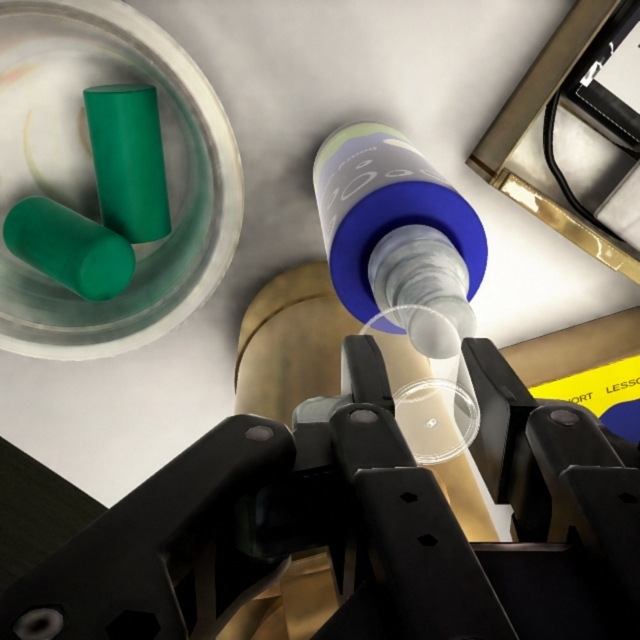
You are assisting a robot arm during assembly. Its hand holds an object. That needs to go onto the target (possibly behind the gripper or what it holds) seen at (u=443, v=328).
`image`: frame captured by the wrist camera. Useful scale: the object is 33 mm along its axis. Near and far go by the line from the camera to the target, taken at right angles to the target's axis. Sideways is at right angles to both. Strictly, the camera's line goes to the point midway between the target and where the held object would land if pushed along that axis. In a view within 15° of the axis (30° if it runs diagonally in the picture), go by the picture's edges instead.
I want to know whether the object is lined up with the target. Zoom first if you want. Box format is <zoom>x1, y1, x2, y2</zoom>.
<zoom>280, 240, 550, 510</zoom>
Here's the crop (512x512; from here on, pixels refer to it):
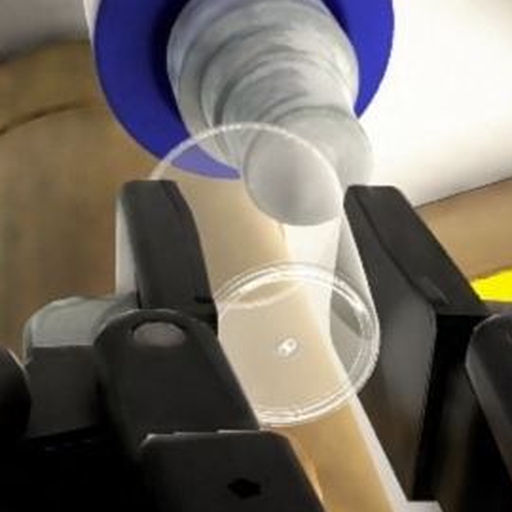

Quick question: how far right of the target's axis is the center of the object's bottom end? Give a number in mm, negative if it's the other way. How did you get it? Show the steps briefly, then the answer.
Leading end at (240, 216), target at (309, 168)
Gap along the axis ≈ 1.4 mm
Pushed straight on, it lands at (238, 212)
Its miss has a component of 81.7 px left
Scale that way ≈ 7.58 px/mm
Offset = 81.7 / 7.58 = 10.8 mm
Final answer: -10.8

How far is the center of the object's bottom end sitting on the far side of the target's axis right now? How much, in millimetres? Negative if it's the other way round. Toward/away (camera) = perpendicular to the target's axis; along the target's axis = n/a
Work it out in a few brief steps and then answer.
Leading end at (240, 216), target at (309, 168)
Gap along the axis ≈ 1.4 mm
Pushed straight on, it lands at (238, 212)
Its miss has a component of 13.8 px away from the camera
Scale that way ≈ 6.71 px/mm
Offset = 13.8 / 6.71 = 2.1 mm
Final answer: 2.1
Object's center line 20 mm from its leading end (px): (266, 290)
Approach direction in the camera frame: [-0.05, -0.40, 0.92]
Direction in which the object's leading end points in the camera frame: [-0.05, -0.40, 0.92]
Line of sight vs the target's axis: 27°
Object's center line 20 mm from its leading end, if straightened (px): (266, 290)
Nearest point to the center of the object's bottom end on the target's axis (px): (311, 172)
